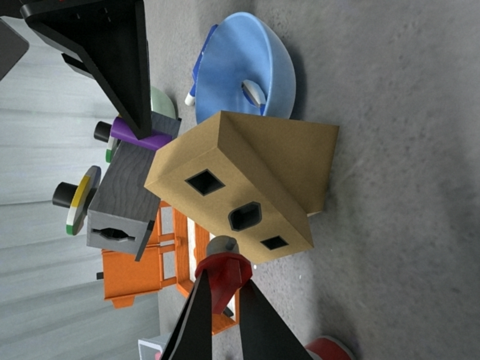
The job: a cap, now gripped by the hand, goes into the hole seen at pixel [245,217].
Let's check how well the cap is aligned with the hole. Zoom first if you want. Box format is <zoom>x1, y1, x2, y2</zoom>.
<zoom>160, 120, 350, 310</zoom>
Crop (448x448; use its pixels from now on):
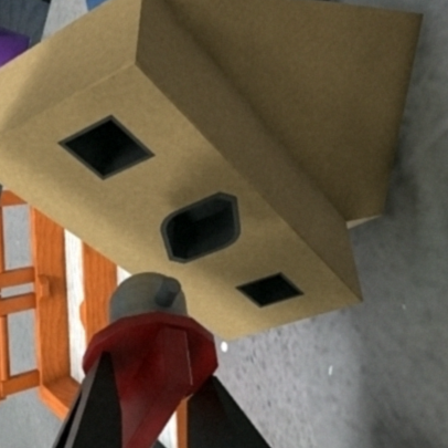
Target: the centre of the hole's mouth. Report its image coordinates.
(200, 230)
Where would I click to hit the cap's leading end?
(146, 293)
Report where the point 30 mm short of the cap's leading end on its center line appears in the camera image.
(155, 421)
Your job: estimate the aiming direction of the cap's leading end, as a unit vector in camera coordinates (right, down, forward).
[-0.11, -0.55, 0.83]
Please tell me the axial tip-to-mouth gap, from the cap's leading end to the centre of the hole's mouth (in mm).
22.5 mm
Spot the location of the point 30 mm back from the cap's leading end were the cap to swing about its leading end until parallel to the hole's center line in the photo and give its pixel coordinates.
(138, 439)
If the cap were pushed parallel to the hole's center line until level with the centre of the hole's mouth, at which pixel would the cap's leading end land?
(151, 211)
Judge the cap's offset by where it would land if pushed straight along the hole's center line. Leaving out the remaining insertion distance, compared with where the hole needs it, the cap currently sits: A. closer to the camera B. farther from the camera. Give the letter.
A
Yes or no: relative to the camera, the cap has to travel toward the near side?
No
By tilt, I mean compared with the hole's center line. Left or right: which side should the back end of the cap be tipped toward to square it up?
Left
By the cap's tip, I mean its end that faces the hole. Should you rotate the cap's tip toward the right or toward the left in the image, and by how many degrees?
Toward the right, 6°
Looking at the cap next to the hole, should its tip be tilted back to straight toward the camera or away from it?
Its tip should be tilted back toward the camera.
